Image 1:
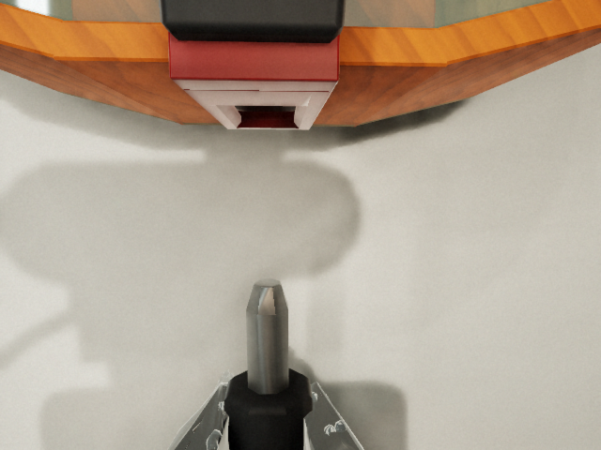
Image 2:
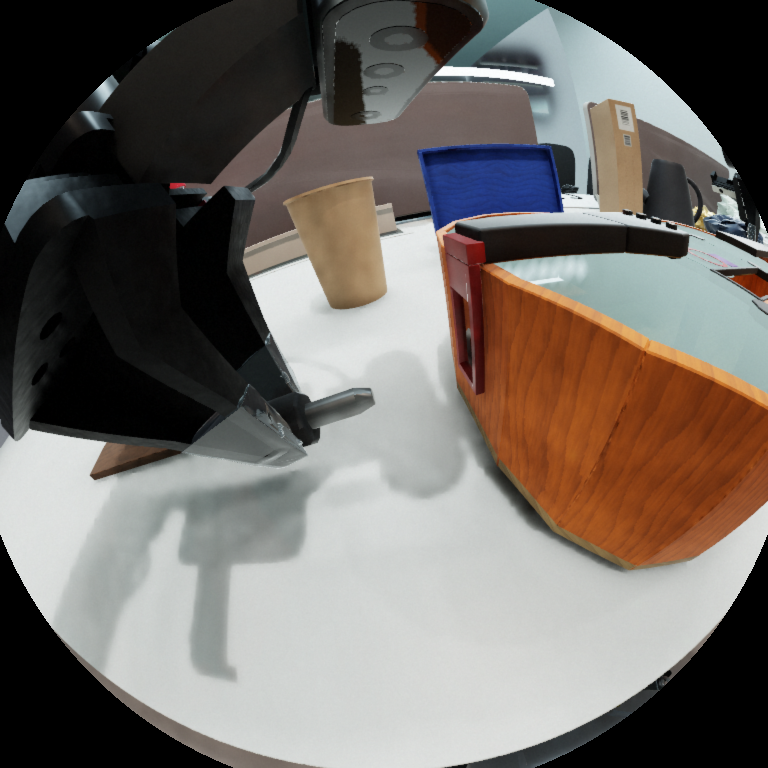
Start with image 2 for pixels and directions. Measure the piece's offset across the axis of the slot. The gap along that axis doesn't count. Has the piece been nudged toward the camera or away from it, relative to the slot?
Away from it
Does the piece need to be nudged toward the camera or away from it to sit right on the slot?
Toward it
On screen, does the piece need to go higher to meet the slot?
Yes
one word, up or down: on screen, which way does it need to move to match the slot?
up
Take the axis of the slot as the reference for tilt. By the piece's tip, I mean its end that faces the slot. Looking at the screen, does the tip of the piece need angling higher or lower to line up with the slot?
Lower
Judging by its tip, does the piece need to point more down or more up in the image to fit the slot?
down
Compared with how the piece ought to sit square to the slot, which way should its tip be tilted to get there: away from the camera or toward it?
Away from the camera
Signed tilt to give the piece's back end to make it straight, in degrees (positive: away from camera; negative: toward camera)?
-2.2°
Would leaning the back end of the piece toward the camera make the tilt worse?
No
